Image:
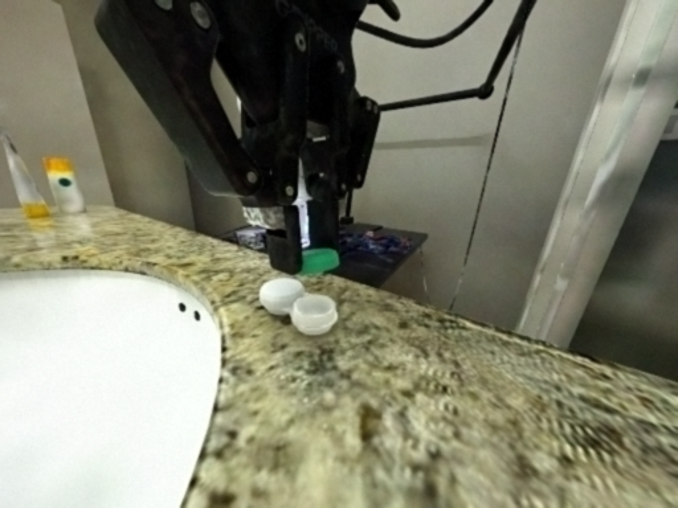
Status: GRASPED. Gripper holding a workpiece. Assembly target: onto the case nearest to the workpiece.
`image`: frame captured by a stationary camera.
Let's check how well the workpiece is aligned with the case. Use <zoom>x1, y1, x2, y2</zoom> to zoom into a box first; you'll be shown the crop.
<zoom>240, 220, 380, 360</zoom>
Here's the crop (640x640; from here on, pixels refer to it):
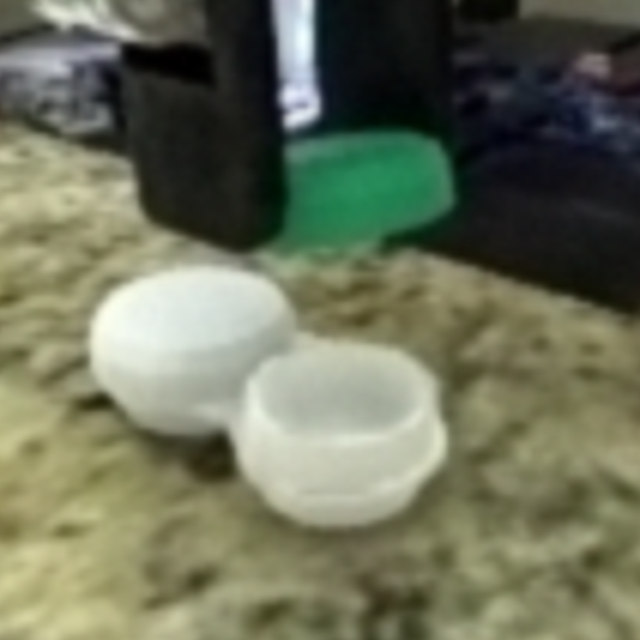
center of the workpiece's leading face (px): (339, 220)
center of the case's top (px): (342, 387)
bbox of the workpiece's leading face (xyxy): [221, 192, 455, 254]
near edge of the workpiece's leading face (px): (335, 247)
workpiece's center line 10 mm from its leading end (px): (327, 148)
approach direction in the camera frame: [-0.04, 0.95, 0.31]
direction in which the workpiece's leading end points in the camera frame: [0.14, 0.98, 0.15]
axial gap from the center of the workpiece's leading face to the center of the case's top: 24 mm
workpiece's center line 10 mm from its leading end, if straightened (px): (339, 150)
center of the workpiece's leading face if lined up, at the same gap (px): (343, 228)
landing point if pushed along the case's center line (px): (338, 376)
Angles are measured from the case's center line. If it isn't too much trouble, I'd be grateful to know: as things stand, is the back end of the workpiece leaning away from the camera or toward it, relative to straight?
Away
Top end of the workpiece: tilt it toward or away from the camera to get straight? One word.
toward
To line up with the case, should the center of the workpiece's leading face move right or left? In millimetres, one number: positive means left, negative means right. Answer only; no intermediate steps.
0
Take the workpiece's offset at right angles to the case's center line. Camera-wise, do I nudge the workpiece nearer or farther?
nearer
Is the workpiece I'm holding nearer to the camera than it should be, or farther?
It's farther than it should be.
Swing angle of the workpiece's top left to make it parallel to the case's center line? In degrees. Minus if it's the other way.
-9.6
